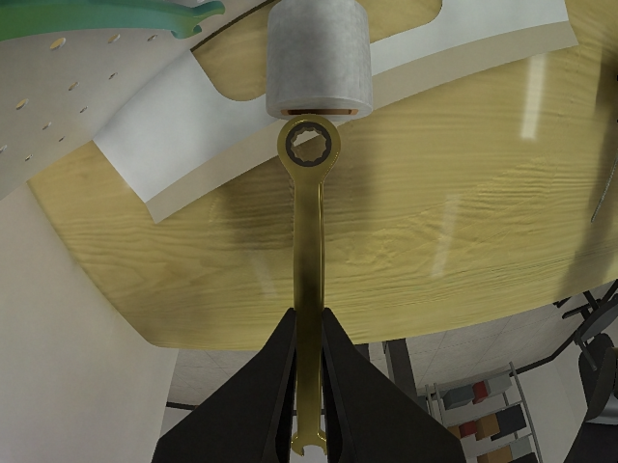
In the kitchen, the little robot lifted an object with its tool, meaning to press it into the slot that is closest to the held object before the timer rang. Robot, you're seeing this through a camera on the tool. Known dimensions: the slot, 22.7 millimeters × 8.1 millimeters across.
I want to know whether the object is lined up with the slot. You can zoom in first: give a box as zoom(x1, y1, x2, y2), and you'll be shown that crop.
zoom(180, 70, 440, 330)
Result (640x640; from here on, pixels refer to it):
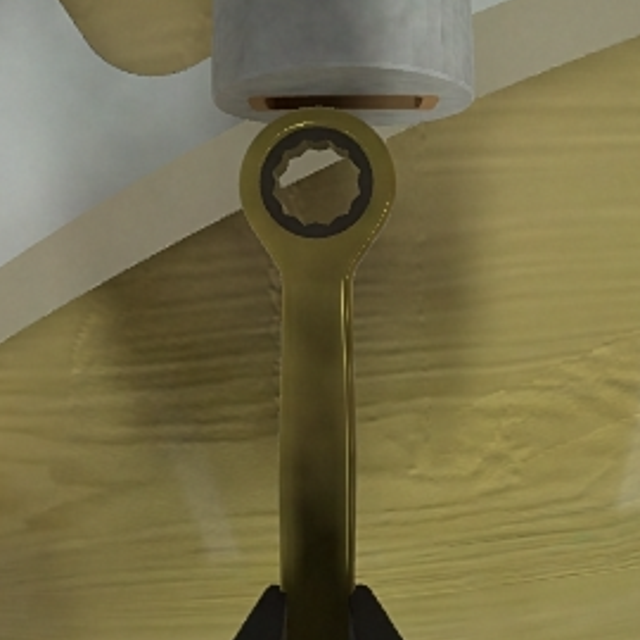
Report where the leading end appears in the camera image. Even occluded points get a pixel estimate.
[318, 110]
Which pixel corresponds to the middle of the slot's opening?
[343, 102]
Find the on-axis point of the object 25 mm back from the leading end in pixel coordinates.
[317, 285]
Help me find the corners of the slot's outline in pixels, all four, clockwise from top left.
[261, 97], [424, 96], [418, 109], [268, 110]
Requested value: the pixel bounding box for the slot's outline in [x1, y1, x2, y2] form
[261, 96, 424, 110]
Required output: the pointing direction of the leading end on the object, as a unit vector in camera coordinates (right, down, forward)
[0.00, -0.99, -0.16]
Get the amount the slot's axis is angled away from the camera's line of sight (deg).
76
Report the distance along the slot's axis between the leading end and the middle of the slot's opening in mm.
1.7 mm
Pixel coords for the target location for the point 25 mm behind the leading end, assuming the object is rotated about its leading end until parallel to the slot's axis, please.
[319, 285]
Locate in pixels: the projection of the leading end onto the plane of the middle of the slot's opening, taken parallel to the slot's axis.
[318, 98]
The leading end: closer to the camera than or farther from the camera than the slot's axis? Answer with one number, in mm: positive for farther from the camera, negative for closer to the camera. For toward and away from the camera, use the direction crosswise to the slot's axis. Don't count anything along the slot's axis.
-2.5
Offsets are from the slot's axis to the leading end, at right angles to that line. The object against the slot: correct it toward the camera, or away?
away
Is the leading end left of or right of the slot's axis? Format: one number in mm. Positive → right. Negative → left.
-3.6
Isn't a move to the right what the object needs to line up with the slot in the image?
Yes
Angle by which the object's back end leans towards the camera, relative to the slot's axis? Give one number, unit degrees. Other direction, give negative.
+1
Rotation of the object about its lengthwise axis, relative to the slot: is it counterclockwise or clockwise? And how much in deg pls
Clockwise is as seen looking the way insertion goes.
2 degrees counterclockwise
